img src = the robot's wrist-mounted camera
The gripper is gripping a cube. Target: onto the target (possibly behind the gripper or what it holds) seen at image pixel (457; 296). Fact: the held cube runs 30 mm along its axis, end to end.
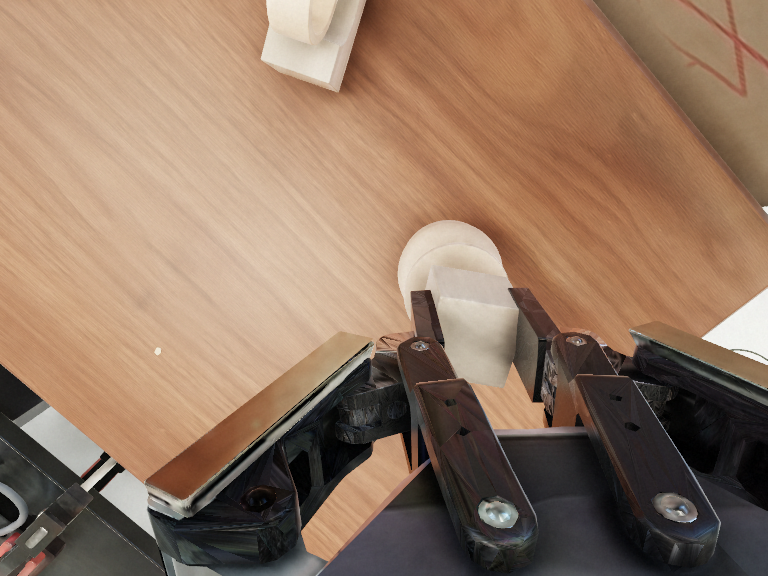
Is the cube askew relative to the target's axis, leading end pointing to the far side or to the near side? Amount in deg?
Near side, 8.1 deg

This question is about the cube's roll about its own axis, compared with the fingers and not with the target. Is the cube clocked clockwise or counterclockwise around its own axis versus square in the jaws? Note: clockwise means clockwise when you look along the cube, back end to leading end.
Clockwise

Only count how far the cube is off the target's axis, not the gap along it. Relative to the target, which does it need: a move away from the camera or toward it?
toward

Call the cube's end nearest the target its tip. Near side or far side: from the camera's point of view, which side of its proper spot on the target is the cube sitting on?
Far side

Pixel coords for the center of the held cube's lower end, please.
(459, 305)

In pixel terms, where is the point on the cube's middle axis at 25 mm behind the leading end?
(470, 336)

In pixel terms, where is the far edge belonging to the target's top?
(472, 344)

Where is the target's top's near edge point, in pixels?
(441, 246)

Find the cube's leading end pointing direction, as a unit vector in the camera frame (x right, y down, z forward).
[0.01, -0.37, 0.93]

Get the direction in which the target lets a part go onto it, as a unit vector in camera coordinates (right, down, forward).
[0.06, -0.25, 0.97]

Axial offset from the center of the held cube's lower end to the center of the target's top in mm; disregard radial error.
5.2 mm

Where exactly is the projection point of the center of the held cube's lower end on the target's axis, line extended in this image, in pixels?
(458, 300)

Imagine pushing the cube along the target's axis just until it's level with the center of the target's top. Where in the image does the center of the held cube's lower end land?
(458, 301)

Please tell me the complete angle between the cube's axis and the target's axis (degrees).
8.1 deg
